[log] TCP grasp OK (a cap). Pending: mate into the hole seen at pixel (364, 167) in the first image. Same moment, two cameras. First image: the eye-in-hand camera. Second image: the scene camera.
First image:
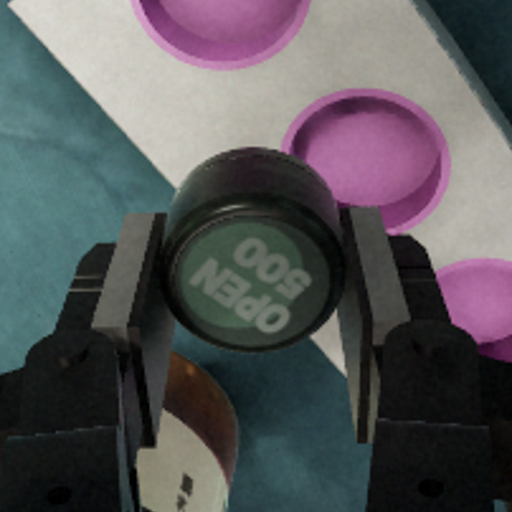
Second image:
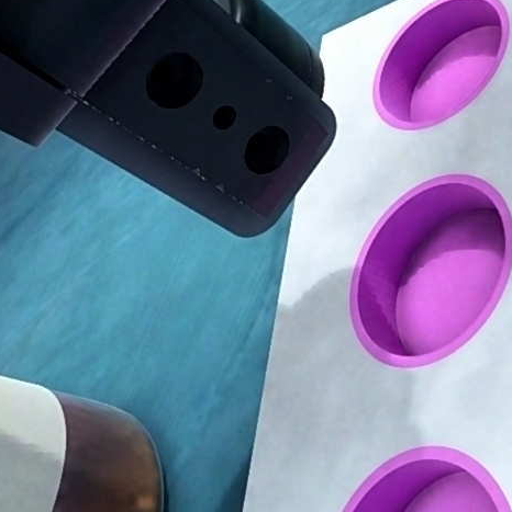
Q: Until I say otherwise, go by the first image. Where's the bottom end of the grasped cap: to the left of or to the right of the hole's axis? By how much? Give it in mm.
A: 19 mm left
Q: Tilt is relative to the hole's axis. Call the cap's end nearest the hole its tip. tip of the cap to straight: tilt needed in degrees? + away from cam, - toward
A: -4°
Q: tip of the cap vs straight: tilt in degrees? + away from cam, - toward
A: +4°
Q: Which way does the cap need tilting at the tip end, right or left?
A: Right
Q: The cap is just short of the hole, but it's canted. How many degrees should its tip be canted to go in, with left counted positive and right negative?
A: -7°
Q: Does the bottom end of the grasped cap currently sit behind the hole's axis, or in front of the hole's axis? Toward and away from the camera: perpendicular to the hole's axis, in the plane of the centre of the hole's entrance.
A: In front
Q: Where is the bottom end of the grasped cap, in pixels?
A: x=253, y=224
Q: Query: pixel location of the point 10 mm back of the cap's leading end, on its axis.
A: x=253, y=253
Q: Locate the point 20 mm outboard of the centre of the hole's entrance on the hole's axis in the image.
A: x=361, y=216
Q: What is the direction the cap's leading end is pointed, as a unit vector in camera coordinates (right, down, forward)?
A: [-0.01, -0.58, 0.82]
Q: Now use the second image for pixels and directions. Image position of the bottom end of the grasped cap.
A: x=249, y=112
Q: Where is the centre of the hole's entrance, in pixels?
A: x=428, y=264
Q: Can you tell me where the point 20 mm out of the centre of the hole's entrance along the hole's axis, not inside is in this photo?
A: x=353, y=220
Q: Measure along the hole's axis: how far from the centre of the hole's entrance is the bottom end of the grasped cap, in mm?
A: 36 mm
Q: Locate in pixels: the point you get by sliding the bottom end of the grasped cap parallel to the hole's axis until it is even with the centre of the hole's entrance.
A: x=387, y=201
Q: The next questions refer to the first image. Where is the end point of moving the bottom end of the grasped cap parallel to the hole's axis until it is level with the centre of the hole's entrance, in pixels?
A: x=277, y=135
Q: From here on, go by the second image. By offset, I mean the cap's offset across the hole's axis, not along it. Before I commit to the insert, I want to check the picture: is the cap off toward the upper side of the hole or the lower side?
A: It's off toward the upper side in the picture.
